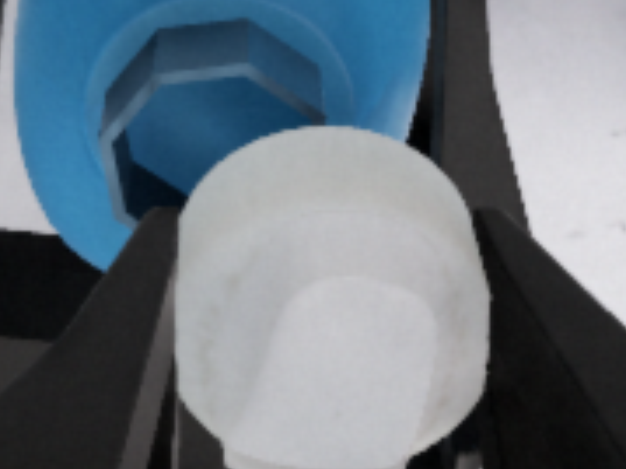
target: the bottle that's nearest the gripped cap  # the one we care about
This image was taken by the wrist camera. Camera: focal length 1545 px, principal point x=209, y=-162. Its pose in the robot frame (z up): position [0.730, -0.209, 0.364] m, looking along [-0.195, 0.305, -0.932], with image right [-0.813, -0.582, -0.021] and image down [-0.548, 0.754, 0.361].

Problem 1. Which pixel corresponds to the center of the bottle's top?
x=216, y=167
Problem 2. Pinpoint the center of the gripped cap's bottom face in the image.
x=324, y=255
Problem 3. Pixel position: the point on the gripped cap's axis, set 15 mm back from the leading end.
x=332, y=352
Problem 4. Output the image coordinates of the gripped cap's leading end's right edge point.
x=475, y=252
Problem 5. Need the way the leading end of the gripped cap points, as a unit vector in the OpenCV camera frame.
[0.02, -0.38, 0.93]
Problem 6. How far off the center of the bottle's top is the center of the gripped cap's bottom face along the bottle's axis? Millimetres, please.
9.1 mm
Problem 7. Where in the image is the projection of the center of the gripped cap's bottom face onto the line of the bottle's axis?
x=215, y=216
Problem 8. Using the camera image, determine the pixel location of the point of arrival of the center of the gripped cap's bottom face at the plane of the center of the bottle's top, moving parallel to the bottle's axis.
x=320, y=204
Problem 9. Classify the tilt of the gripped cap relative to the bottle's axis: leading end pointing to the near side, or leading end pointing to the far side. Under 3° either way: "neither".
neither
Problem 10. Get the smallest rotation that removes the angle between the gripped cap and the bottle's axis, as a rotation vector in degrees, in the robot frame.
[1, 1, 0]
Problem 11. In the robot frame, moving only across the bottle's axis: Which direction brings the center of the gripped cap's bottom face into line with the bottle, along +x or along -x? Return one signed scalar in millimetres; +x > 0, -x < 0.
12.1
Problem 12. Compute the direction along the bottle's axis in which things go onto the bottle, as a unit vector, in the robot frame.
[0.00, 0.00, -1.00]
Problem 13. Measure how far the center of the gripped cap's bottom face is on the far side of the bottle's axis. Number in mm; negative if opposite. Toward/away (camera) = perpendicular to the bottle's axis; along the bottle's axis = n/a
5.1
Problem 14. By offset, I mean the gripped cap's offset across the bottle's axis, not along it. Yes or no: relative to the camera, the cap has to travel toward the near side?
Yes
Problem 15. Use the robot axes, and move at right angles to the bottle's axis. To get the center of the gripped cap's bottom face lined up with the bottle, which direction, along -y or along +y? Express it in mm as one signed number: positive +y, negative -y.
2.9
